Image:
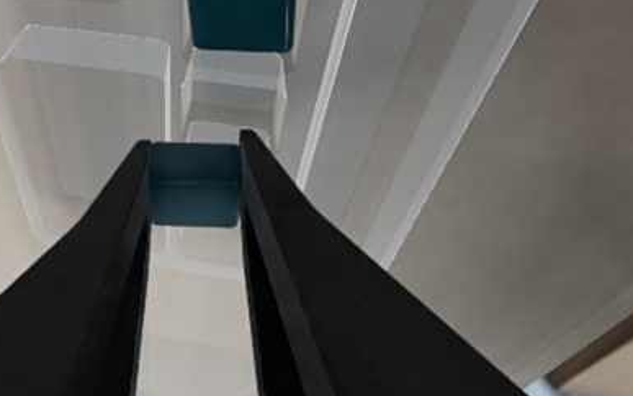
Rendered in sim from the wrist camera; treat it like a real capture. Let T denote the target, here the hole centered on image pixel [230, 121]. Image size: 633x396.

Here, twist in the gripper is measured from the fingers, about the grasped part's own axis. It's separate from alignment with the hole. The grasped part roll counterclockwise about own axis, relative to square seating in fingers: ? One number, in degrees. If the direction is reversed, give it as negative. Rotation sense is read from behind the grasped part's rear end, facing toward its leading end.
-1
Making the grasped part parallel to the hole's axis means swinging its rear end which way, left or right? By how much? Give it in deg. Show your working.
Leading end at [195, 164]
10 mm back along its center line: [194, 207]
If it were straight, that would be at [189, 206]
The difference has a component of 5.4 px right
At about 4.74 px/mm, that's 5.4 / 4.74 = 1.1 mm
Its rear end leans asin(1.1 / 10) = 6° that way, so its leading end points left
So: Left, 6°
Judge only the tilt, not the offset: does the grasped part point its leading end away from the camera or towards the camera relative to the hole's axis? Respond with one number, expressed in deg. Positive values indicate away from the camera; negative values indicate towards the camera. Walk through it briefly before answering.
Leading end at [195, 164]
10 mm back along its center line: [194, 207]
If it were straight, that would be at [189, 206]
The difference has a component of 0.4 px away from the camera
At about 2.49 px/mm, that's 0.4 / 2.49 = 0.2 mm
Its rear end leans asin(0.2 / 10) = 1° that way, so its leading end points towards the camera
So: -1
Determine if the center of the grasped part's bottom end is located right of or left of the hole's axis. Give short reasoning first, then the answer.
Leading end at [195, 164], hole at [230, 121]
Gap along the axis ≈ 3.7 mm
Pushed straight in, it lands at [197, 150]
Its miss has a component of 30.0 px left
Scale that way ≈ 4.45 px/mm
Offset = 30.0 / 4.45 = 6.7 mm
So: Left
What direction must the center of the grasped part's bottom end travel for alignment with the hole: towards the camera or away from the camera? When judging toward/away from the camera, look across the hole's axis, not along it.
Towards
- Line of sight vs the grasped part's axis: 58°
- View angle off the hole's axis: 53°
